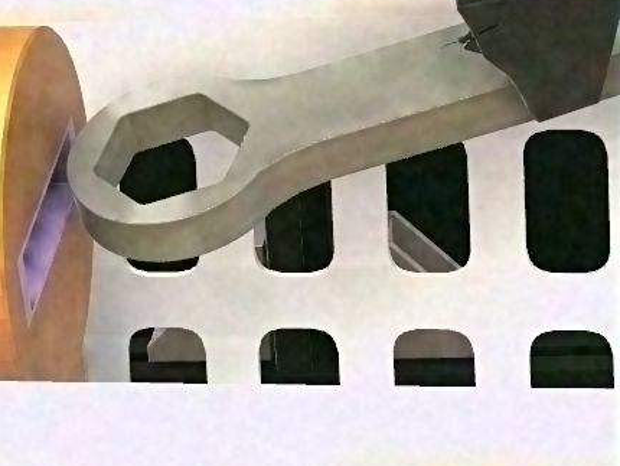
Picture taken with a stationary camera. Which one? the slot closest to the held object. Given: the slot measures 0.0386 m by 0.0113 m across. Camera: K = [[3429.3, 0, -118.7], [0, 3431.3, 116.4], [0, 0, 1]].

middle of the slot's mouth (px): (50,218)
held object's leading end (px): (74,197)
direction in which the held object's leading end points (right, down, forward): [-0.95, 0.28, 0.13]
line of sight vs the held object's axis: 85 degrees
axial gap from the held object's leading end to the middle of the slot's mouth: 2.1 mm
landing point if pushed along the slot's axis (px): (62,197)
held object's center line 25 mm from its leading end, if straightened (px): (217,196)

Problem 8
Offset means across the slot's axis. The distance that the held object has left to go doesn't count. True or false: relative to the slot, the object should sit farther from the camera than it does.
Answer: False

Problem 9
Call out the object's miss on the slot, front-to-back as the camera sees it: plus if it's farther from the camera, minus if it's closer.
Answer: +8.3 mm

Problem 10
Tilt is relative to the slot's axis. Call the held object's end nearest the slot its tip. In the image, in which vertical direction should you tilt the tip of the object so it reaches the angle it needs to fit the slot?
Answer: Up

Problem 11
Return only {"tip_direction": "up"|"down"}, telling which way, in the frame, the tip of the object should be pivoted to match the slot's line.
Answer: {"tip_direction": "up"}

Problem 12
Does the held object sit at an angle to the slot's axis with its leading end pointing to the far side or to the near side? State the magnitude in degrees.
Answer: 8 degrees to the near side

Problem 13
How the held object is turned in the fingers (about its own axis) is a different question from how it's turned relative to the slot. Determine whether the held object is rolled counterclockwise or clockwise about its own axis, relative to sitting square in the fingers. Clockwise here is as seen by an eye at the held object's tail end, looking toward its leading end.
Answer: counterclockwise

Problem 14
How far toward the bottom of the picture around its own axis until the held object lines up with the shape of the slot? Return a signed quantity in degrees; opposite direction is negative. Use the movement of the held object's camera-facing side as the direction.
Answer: -10
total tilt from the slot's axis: 18 degrees
